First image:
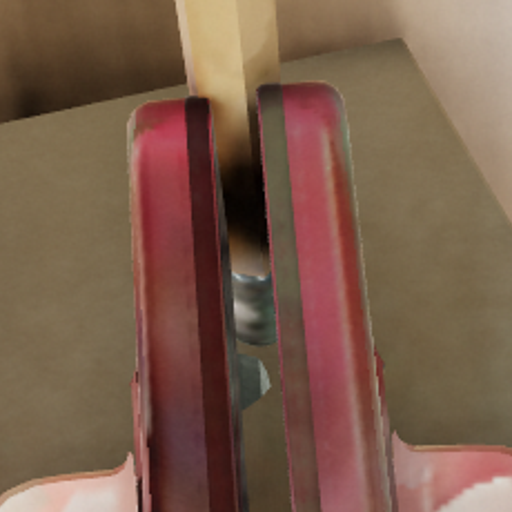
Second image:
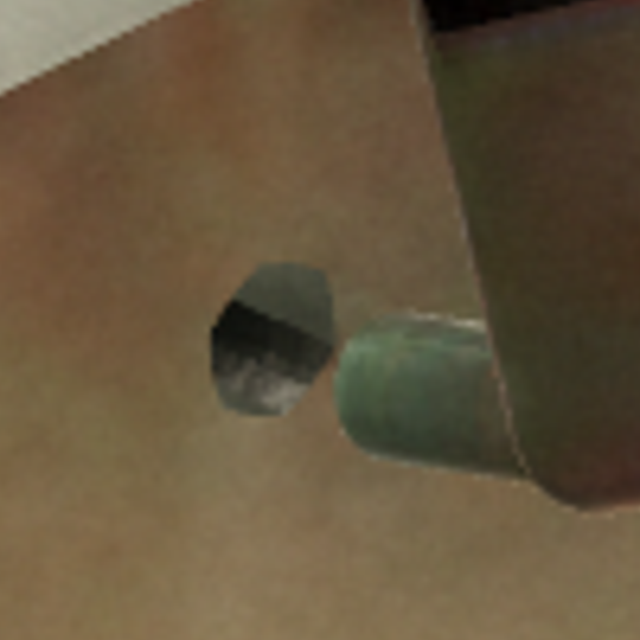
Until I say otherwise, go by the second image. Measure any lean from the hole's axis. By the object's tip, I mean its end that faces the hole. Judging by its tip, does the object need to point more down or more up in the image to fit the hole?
up
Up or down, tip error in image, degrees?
Down 10°
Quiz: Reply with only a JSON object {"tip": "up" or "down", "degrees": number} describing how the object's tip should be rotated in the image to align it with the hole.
{"tip": "up", "degrees": 10}
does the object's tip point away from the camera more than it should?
yes
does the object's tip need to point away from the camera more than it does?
no
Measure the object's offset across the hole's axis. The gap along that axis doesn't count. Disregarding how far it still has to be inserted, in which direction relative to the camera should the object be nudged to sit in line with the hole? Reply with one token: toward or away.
away
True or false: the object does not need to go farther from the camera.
False
